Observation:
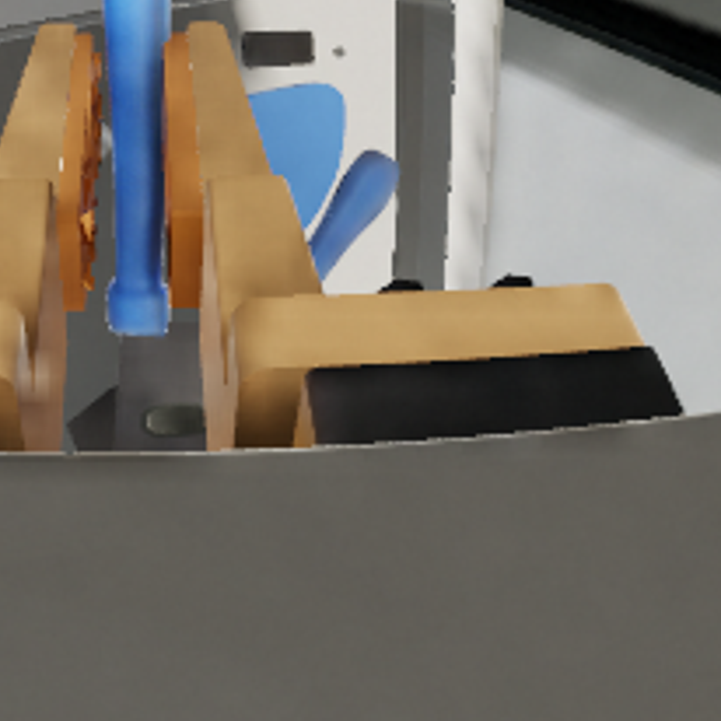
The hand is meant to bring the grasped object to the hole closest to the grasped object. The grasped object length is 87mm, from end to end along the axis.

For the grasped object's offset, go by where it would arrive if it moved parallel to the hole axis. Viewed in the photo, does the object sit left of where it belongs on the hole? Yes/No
Yes
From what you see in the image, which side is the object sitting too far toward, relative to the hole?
The left
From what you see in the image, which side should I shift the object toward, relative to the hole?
The right
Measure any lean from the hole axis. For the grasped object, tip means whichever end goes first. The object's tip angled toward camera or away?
toward
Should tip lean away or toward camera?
away
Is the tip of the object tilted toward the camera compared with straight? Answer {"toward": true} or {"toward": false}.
{"toward": true}
